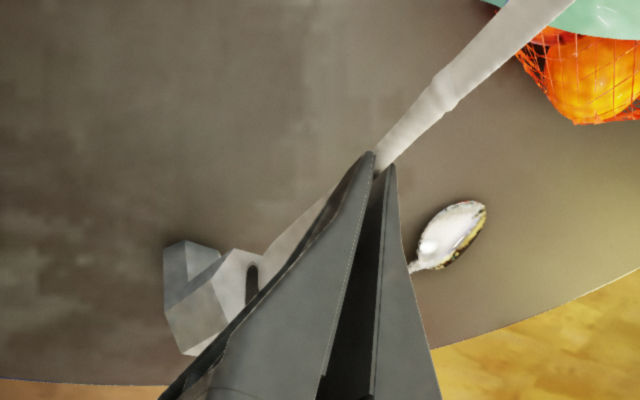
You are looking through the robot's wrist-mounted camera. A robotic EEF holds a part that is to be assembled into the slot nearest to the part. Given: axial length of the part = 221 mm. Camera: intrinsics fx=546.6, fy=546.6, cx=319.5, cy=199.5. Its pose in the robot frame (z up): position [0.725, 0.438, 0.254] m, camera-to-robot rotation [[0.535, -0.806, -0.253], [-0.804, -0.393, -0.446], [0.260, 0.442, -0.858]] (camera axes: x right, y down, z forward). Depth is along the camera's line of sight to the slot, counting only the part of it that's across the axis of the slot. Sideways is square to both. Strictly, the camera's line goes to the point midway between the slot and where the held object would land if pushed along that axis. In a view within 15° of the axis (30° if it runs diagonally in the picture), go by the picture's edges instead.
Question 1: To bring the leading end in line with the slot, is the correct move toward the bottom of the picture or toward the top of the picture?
down
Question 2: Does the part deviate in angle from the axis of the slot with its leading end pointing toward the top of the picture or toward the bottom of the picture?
down
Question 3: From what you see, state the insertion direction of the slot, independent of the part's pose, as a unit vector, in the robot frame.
[-0.84, 0.00, -0.55]
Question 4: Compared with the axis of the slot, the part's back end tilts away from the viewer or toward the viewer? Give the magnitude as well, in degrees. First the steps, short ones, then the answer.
If it were straight, the part would be seen about 37° from end-on
It's seen about 36° from end-on
Its back end leans 37 - 36 = 1° toward the viewer, so its leading end points away from the viewer
Answer: toward, 1 deg
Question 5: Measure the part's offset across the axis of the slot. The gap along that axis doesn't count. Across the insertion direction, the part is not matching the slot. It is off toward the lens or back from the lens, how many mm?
Back from the lens, 4.3 mm.
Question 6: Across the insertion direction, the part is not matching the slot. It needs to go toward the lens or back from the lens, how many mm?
Toward the lens, 4.3 mm.
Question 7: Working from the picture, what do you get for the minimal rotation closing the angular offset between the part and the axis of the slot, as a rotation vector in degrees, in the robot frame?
[4, -4, -6]
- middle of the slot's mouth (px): [252, 290]
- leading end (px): [260, 281]
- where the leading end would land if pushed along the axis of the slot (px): [258, 283]
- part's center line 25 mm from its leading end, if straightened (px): [295, 259]
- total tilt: 8 deg
